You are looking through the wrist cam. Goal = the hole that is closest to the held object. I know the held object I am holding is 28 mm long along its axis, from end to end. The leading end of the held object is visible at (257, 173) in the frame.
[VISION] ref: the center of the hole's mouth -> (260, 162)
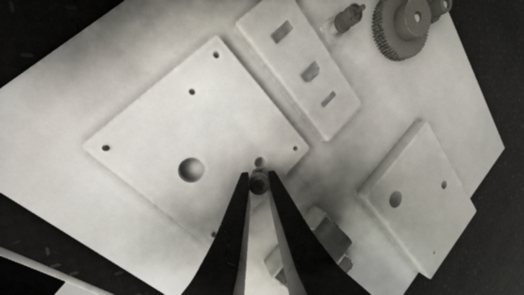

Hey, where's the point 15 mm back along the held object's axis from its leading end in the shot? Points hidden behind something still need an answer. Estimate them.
(258, 178)
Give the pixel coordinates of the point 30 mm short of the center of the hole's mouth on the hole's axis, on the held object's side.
(274, 170)
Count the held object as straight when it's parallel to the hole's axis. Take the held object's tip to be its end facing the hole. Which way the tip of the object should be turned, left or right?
It should be turned to the left.
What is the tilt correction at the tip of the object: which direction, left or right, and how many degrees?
Left, 15°
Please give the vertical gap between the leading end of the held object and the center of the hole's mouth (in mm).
2.7
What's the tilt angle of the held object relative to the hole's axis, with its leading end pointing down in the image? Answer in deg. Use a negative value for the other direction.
-2
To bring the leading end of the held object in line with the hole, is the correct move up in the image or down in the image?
Up
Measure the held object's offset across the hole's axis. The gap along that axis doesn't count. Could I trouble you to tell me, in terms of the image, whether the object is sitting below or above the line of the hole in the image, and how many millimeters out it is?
Below, 7.4 mm
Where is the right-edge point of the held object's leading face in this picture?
(262, 173)
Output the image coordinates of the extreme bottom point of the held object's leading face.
(257, 178)
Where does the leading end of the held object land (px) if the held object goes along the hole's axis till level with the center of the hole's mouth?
(256, 172)
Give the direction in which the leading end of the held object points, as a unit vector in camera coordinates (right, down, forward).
[-0.06, -0.12, 0.99]
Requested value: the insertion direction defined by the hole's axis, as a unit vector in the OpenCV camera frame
[-0.31, -0.09, 0.95]
